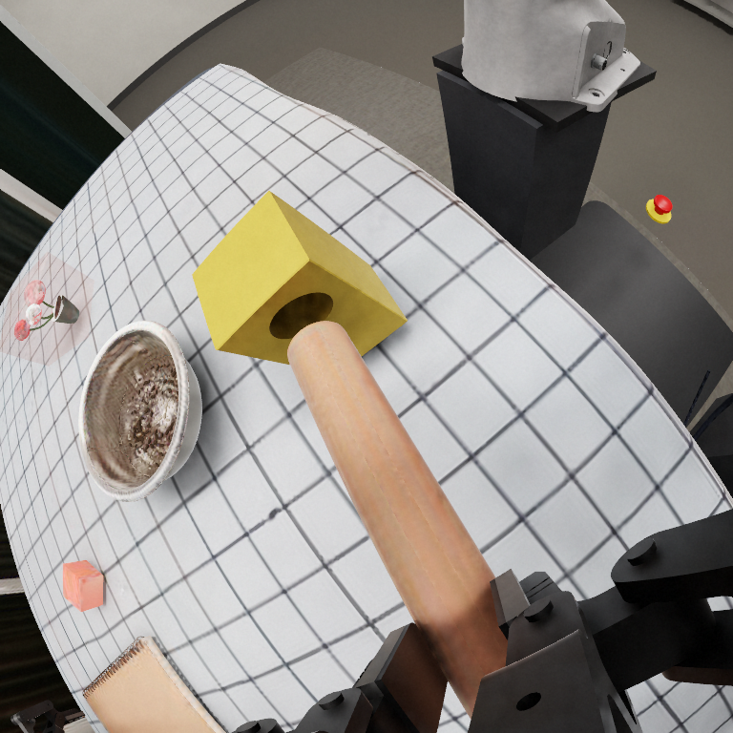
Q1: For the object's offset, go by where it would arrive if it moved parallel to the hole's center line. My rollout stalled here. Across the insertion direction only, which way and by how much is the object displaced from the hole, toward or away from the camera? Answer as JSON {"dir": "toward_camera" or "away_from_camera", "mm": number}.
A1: {"dir": "toward_camera", "mm": 6.4}
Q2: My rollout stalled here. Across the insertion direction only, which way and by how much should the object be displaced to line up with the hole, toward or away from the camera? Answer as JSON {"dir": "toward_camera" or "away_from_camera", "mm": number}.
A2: {"dir": "away_from_camera", "mm": 6.4}
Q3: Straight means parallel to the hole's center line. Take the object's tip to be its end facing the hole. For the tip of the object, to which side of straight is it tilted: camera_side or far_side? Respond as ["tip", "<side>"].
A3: ["tip", "far_side"]
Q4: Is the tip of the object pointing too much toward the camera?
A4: No
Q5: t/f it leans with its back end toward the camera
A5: true
